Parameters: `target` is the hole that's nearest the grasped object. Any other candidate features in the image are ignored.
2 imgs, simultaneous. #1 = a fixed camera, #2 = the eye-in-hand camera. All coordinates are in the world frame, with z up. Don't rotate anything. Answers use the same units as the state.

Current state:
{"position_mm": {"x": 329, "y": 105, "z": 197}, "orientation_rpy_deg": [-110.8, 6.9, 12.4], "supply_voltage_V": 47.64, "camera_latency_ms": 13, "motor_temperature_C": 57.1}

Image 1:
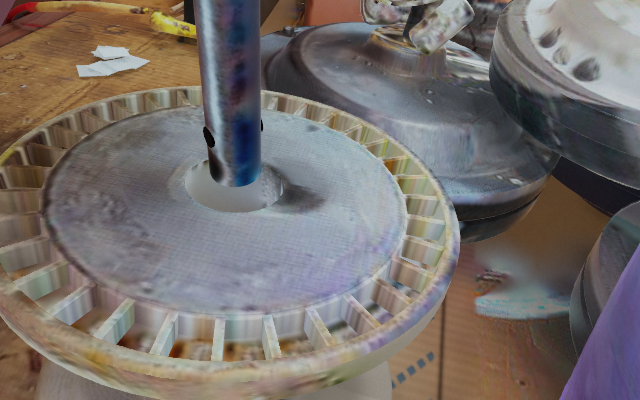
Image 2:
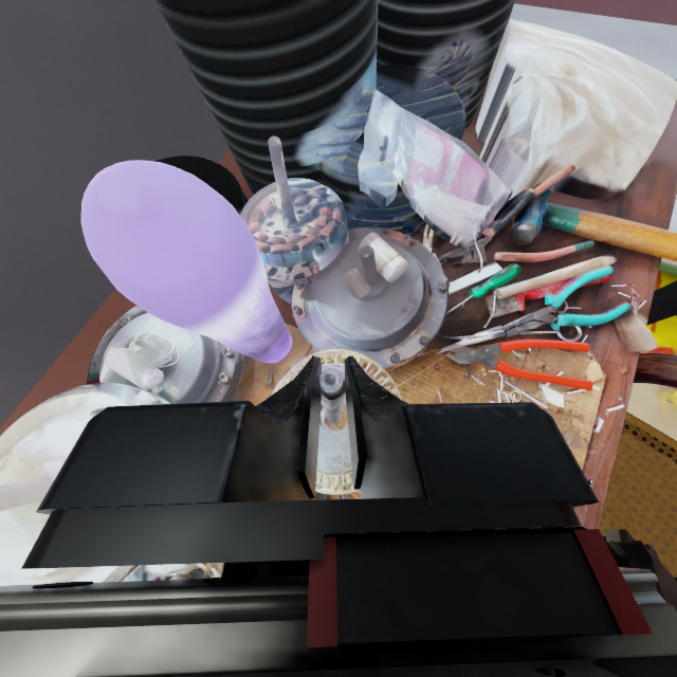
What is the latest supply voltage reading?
47.64 V

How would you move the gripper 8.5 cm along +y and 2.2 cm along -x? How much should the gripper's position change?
{"x": -22, "y": 85, "z": 0}
